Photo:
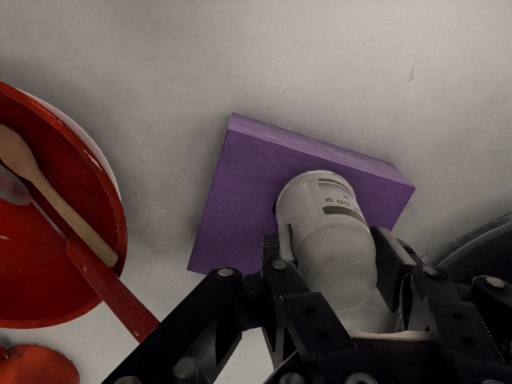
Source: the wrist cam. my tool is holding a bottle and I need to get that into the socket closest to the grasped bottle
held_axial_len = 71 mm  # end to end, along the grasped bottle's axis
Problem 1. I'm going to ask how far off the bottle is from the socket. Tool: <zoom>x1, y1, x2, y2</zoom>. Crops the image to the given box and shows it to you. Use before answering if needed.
<zoom>170, 100, 400, 330</zoom>
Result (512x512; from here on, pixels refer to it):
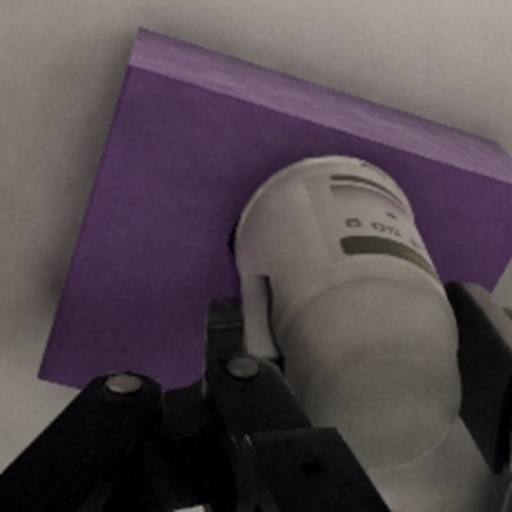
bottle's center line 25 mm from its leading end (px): (339, 286)
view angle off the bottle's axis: 26°
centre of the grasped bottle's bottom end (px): (323, 241)
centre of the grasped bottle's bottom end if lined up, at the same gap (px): (317, 264)
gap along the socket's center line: 4.4 mm
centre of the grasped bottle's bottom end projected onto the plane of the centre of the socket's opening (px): (320, 232)
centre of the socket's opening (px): (314, 256)
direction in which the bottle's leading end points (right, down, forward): [0.02, -0.37, 0.93]

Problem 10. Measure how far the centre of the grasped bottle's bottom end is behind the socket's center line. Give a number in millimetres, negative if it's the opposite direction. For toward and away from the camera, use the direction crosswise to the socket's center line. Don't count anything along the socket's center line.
-6.3

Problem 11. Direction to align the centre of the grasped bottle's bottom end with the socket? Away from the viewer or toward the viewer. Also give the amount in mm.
6.3 mm away

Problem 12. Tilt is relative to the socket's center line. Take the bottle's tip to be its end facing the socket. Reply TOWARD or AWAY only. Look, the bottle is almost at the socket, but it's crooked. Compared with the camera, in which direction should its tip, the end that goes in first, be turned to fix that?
TOWARD

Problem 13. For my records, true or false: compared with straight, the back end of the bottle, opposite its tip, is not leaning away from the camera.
True
